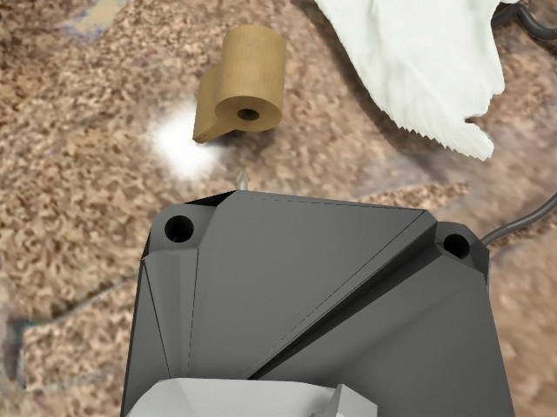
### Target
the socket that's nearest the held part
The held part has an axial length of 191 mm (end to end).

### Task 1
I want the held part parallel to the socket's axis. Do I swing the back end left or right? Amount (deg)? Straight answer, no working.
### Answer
Left, 2.9°

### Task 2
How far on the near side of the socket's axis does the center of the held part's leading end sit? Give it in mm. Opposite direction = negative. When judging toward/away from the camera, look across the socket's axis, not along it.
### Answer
-7.2

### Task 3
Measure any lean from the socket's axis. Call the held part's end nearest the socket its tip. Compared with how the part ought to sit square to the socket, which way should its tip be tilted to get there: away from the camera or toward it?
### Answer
Toward it

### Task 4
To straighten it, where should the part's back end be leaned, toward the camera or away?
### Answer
It should be leaned away from the camera.

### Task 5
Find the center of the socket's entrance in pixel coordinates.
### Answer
(248, 114)

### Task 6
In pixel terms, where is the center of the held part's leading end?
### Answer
(242, 170)

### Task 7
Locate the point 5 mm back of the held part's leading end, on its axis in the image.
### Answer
(242, 179)

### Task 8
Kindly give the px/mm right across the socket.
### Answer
2.2

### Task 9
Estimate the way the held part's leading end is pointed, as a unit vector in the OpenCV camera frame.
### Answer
[-0.03, -0.79, 0.61]

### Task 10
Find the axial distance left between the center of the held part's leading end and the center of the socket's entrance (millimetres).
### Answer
25.1 mm
